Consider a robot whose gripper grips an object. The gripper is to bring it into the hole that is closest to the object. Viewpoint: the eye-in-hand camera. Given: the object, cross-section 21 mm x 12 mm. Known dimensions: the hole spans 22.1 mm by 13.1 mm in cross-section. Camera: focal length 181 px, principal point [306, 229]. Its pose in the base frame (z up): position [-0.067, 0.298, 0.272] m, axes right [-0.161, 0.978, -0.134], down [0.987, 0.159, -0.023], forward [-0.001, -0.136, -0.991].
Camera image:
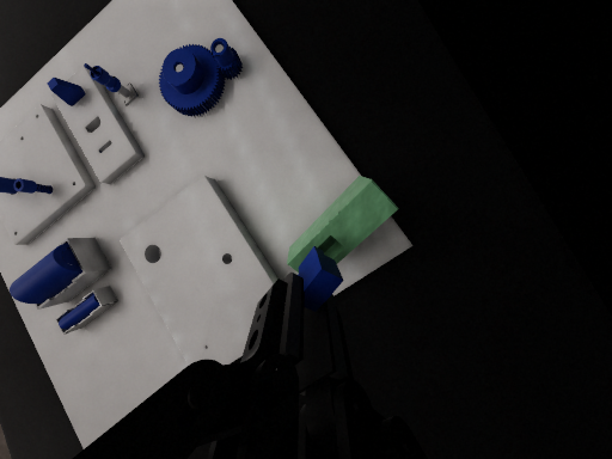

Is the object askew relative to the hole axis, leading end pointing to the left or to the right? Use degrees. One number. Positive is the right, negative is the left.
-4
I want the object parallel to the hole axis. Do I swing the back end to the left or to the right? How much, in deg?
4° left
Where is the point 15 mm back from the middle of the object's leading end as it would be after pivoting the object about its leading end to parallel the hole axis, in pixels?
[313, 275]
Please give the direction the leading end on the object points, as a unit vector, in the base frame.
[-0.37, -0.28, -0.89]
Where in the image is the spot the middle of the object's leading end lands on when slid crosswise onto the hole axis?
[327, 261]
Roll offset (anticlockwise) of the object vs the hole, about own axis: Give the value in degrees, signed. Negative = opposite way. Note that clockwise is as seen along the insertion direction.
9
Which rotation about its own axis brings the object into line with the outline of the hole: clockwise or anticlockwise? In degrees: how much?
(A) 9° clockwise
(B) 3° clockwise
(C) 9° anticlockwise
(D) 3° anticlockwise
A
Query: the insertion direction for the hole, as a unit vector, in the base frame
[-0.36, -0.20, -0.91]
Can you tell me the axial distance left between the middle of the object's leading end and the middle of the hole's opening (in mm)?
9.8
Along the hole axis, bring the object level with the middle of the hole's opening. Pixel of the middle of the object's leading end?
[310, 251]
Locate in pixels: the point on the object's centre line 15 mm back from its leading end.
[315, 276]
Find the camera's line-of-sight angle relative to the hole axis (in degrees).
30
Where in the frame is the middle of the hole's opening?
[325, 253]
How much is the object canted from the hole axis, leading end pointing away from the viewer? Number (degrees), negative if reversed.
-2
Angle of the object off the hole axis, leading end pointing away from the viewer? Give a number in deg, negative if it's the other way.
-2
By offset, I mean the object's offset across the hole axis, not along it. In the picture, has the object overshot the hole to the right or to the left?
It has overshot to the left.
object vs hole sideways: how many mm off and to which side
8.8 mm, left
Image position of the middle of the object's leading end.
[311, 259]
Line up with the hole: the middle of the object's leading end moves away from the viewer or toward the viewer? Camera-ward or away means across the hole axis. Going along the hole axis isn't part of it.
away
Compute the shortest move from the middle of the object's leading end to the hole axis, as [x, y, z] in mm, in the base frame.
[-0.4, 9.1, -1.9]
